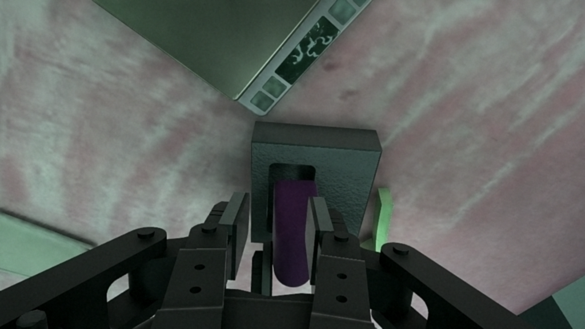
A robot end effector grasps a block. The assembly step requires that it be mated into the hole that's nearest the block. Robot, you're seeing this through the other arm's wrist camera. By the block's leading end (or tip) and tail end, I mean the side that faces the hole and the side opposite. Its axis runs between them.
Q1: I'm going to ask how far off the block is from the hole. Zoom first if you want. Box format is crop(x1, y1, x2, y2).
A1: crop(230, 130, 400, 300)
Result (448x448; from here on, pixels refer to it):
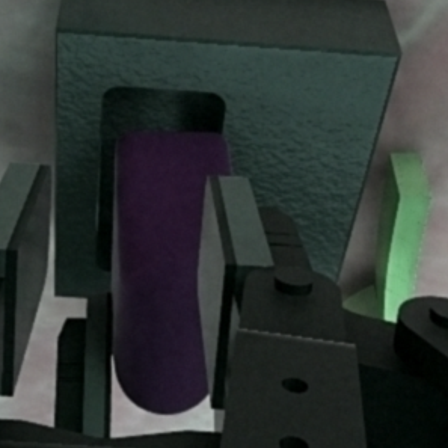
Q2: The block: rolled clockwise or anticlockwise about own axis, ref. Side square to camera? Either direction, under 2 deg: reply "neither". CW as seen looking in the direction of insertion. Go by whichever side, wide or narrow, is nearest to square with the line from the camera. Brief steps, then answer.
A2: Across its leading end, its midline runs from (113, 224) to (218, 225)
Square to the camera, that would run from (113, 228) to (218, 221)
So it's rolled about 6° clockwise
So: clockwise
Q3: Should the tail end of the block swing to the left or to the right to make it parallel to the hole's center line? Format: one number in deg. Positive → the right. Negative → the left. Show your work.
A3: Leading end at (165, 224)
30 mm back along its center line: (171, 316)
If it were straight, that would be at (163, 316)
The difference has a component of 8.2 px to the right
At about 4.25 px/mm, that's 8.2 / 4.25 = 1.9 mm
Its tail end leans asin(1.9 / 30) = 4° that way, so its leading end points to the left
So: -4
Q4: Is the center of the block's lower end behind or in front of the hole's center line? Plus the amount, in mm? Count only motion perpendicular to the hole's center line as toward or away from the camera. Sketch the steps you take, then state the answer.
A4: Leading end at (165, 224), hole at (155, 189)
Gap along the axis ≈ 8.1 mm
Pushed straight in, it lands at (166, 203)
Its miss has a component of 13.3 px away from the viewer
Scale that way ≈ 2.72 px/mm
Offset = 13.3 / 2.72 = 4.9 mm
So: 4.9 mm behind
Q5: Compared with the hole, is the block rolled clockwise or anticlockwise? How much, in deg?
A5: 1 deg anticlockwise
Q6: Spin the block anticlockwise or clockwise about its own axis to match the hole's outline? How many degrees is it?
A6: 1 deg clockwise
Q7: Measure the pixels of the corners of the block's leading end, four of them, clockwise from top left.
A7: (116, 129), (230, 130), (207, 305), (110, 305)
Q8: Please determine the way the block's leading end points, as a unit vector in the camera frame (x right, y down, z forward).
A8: [-0.04, -0.60, 0.80]
